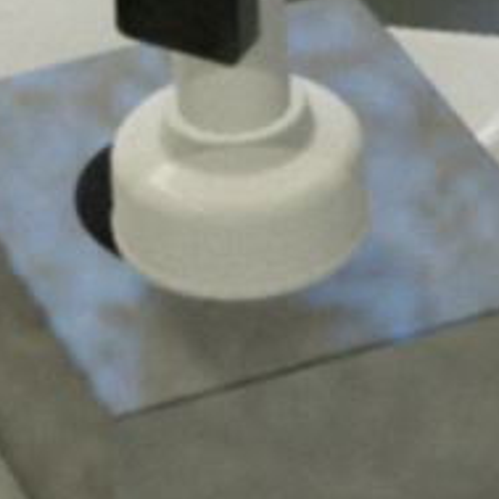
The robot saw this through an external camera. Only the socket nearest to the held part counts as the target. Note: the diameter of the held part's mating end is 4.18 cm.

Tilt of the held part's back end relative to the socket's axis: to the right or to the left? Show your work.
Bottom at (242, 221)
20 mm back along its center line: (234, 119)
If it were straight, that would be at (243, 121)
The difference has a component of 8.8 px to the left
At about 6.33 px/mm, that's 8.8 / 6.33 = 1.4 mm
Its back end leans asin(1.4 / 20) = 4° that way, so its bottom points to the right
=> Left

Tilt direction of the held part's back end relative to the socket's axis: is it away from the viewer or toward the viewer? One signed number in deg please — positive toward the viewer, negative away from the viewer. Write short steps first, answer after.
If it were straight, the held part would be seen about 52° from end-on
It's seen about 53° from end-on
Its back end leans 53 - 52 = 1° away from the viewer, so its bottom points toward the viewer
=> -1

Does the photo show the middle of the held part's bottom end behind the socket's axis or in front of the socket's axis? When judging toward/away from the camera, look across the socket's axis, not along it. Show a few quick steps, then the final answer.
Bottom at (242, 221), socket at (203, 196)
Gap along the axis ≈ 6.9 mm
Pushed straight in, it lands at (242, 254)
Its miss has a component of 58.5 px toward the viewer
Scale that way ≈ 3.76 px/mm
Offset = 58.5 / 3.76 = 15.6 mm
=> In front

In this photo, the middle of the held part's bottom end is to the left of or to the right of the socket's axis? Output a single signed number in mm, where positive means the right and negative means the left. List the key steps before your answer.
Bottom at (242, 221), socket at (203, 196)
Gap along the axis ≈ 6.9 mm
Pushed straight in, it lands at (242, 254)
Its miss has a component of 39.1 px to the right
Scale that way ≈ 6.12 px/mm
Offset = 39.1 / 6.12 = 6.4 mm
=> 6.4

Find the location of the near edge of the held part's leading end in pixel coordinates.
(242, 300)

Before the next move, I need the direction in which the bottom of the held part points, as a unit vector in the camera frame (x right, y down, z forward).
[0.07, 0.79, 0.61]

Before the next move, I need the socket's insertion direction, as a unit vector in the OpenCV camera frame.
[0.00, 0.78, 0.63]

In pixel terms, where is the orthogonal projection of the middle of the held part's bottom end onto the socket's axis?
(203, 162)
